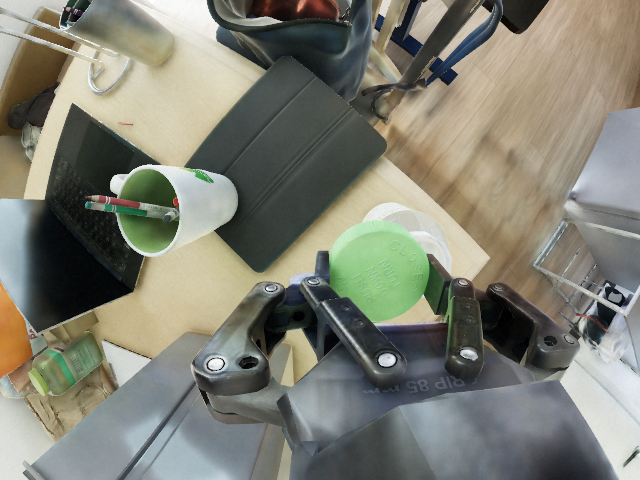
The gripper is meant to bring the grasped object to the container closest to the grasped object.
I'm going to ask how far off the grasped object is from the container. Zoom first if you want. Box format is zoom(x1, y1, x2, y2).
zoom(190, 120, 490, 420)
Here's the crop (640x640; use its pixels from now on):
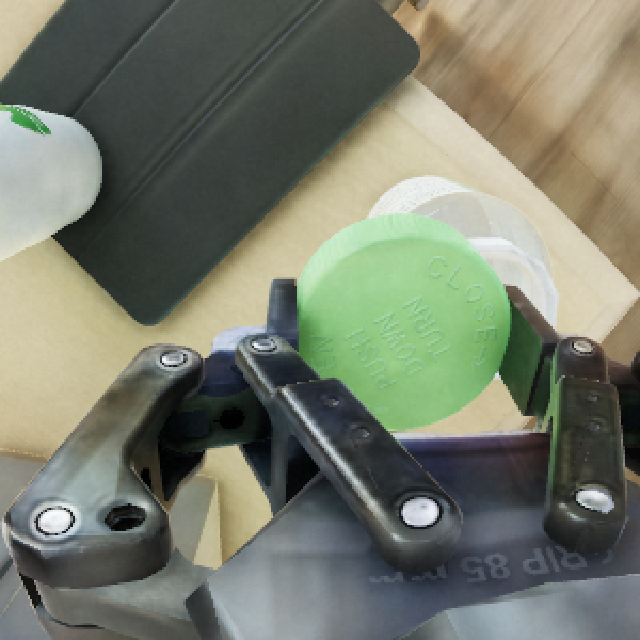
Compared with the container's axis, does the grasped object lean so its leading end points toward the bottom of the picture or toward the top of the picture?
Up
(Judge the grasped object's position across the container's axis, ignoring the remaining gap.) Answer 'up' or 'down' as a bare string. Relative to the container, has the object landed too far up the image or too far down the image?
up
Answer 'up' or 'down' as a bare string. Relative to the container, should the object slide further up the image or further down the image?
down
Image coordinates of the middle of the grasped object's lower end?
(394, 311)
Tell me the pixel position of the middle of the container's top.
(492, 315)
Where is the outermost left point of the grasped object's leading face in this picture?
(292, 312)
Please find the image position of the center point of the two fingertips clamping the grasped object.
(394, 302)
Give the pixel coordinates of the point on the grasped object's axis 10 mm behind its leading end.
(400, 327)
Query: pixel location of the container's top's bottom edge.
(484, 382)
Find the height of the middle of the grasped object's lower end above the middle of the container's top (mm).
37.9
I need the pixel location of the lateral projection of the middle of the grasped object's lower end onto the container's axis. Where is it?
(523, 352)
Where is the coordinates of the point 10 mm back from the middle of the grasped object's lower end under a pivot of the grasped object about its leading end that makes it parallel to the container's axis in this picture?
(398, 322)
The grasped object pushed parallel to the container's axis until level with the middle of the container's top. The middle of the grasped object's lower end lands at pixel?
(383, 279)
